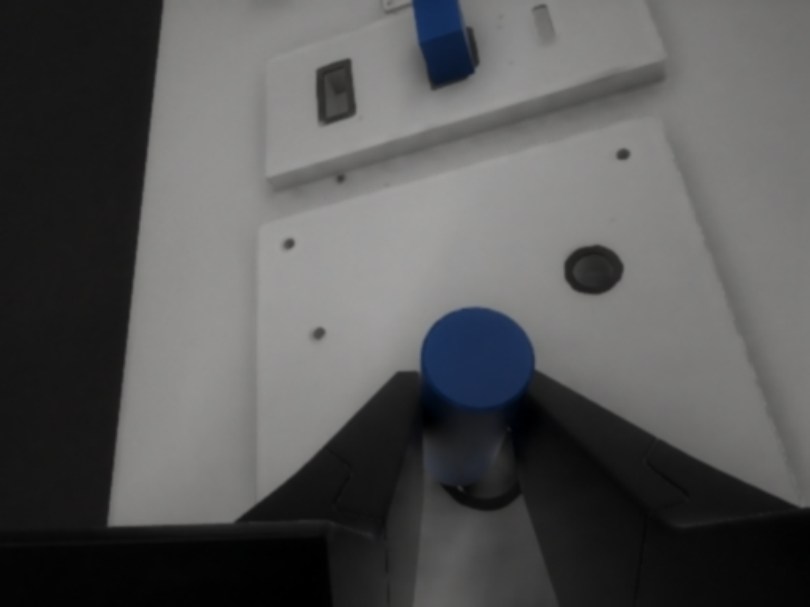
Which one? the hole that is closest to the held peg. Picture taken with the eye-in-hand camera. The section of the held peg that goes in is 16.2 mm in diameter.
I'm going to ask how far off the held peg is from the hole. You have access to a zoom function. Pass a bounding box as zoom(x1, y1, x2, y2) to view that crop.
zoom(200, 277, 530, 607)
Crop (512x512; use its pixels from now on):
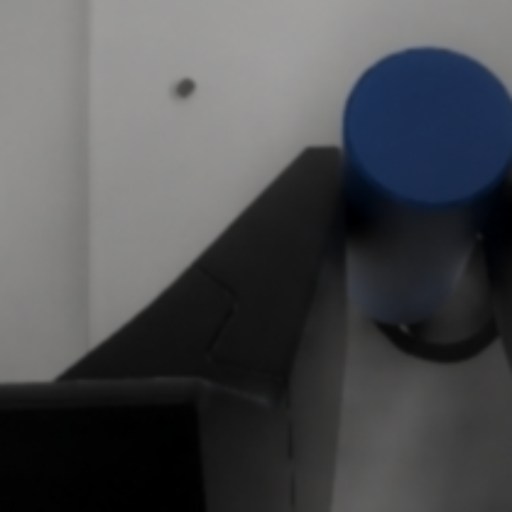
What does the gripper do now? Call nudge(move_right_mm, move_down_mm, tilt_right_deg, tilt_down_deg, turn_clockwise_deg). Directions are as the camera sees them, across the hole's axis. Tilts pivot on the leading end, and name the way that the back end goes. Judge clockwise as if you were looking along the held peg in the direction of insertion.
nudge(5.1, 1.4, -17, 3, 0)
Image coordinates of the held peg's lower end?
(397, 265)
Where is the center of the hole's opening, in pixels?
(440, 279)
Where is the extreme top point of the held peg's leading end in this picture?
(395, 208)
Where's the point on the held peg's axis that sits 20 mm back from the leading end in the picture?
(407, 221)
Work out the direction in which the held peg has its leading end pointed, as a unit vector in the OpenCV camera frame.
[0.01, 0.47, 0.88]
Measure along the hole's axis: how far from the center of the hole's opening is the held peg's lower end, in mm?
4 mm
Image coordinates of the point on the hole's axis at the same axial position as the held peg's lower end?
(434, 273)
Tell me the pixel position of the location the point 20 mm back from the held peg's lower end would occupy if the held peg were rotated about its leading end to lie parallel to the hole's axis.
(358, 231)
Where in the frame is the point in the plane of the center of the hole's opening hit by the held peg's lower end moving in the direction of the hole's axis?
(404, 271)
